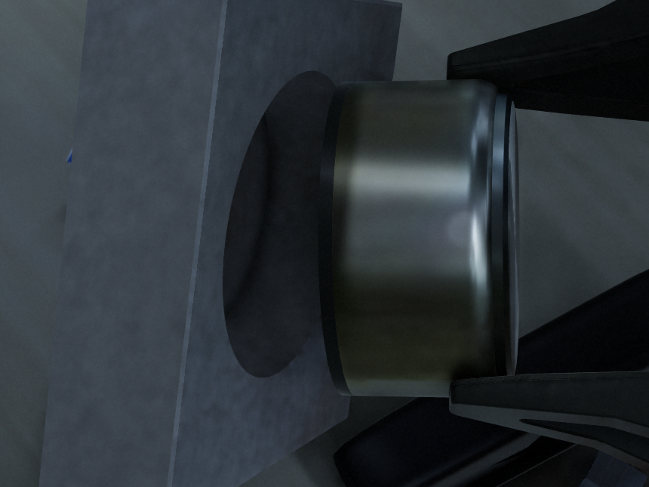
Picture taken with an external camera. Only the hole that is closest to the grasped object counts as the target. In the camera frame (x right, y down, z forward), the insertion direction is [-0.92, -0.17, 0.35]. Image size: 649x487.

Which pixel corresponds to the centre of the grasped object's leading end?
(345, 238)
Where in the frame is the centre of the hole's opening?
(293, 225)
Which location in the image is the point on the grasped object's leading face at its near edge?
(317, 227)
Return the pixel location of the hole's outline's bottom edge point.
(264, 377)
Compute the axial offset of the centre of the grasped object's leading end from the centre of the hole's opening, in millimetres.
13.5 mm
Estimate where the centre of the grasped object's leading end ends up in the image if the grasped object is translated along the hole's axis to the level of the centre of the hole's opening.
(291, 228)
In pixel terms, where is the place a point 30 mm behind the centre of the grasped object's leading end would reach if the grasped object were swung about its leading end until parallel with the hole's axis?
(471, 262)
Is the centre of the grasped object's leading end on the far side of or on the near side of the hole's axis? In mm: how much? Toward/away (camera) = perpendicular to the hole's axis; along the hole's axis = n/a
Near side, 0.9 mm
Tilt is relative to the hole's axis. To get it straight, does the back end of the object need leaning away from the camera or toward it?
Toward the camera
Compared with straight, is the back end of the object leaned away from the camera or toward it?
Away from the camera
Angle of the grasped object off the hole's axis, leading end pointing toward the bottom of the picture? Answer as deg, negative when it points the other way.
11
